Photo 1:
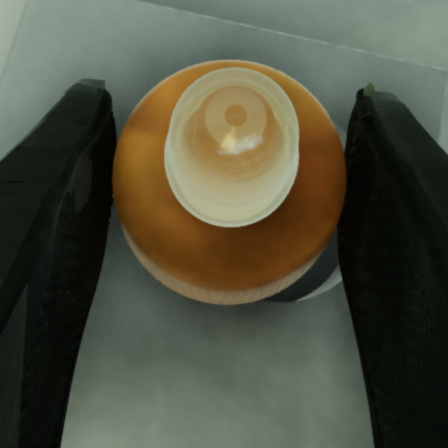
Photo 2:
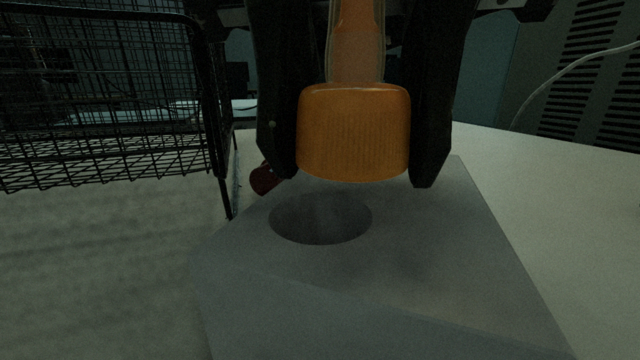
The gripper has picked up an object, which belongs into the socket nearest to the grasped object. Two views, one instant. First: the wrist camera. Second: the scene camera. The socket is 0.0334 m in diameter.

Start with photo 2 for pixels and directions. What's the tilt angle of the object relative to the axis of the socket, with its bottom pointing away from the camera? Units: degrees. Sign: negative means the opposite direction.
+1

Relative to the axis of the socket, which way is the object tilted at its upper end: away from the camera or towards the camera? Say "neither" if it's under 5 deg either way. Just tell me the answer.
neither

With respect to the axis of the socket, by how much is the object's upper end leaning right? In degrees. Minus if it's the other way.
+1

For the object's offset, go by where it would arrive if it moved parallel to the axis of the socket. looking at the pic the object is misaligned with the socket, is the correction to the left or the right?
to the left

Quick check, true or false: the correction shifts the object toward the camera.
True

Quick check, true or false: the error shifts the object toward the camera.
False

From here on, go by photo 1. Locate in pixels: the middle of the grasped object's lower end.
(227, 189)

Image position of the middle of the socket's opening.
(278, 198)

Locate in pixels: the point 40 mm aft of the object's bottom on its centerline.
(230, 120)

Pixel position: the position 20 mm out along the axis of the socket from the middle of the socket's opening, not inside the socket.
(289, 179)

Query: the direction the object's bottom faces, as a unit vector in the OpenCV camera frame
[-0.01, 0.35, 0.94]

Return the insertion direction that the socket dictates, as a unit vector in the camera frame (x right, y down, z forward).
[-0.02, 0.33, 0.94]

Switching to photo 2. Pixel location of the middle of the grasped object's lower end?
(350, 161)

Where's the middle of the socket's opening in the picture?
(320, 213)

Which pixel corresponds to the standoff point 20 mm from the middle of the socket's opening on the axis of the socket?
(319, 154)

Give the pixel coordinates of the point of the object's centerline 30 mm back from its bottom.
(356, 48)

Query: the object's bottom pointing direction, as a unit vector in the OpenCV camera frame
[0.00, 0.92, 0.39]

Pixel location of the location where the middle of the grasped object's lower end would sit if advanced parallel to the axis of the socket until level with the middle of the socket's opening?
(348, 213)

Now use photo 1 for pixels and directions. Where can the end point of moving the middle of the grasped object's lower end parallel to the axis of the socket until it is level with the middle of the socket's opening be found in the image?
(225, 205)

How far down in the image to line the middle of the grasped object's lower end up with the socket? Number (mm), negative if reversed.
-1
